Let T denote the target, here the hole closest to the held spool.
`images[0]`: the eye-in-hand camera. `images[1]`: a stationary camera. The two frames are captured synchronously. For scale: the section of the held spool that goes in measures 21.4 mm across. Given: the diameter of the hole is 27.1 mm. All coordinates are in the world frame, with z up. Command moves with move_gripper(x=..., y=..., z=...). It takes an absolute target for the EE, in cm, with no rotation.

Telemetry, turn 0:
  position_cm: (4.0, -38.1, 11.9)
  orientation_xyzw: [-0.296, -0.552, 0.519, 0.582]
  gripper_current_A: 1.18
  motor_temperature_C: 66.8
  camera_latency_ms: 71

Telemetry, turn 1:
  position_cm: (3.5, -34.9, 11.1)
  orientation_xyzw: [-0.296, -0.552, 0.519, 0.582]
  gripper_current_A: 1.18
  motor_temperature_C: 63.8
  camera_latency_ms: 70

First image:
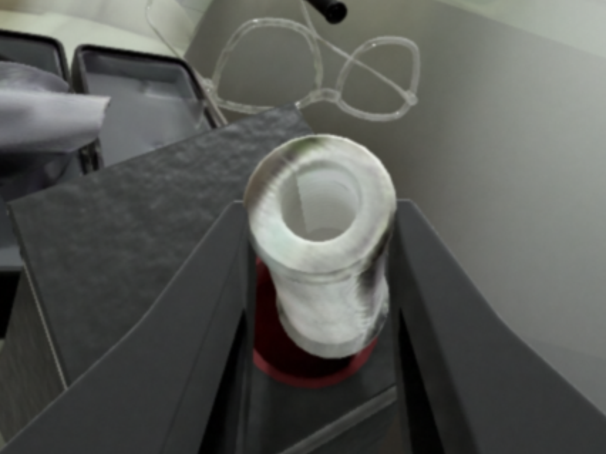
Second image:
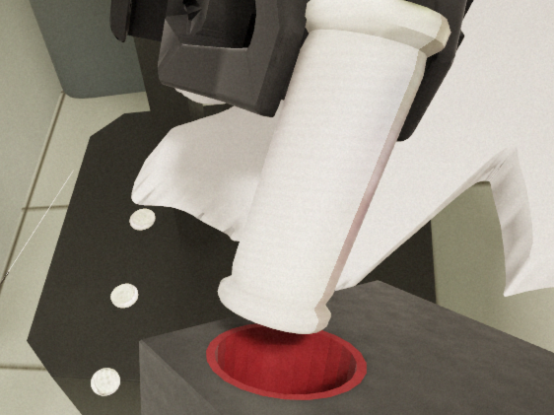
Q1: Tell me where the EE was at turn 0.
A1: (4.0, -38.1, 11.9)
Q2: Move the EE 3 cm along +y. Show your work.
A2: Now at (3.5, -34.9, 11.1)
Move by (0.0, 3.0, 0.0)
x: 3.5 + 0.0 = 3.5
y: -34.9 + 3.0 = -31.9
z: 11.1 + 0.0 = 11.1
=> move_gripper(x=3.5, y=-31.9, z=11.1)
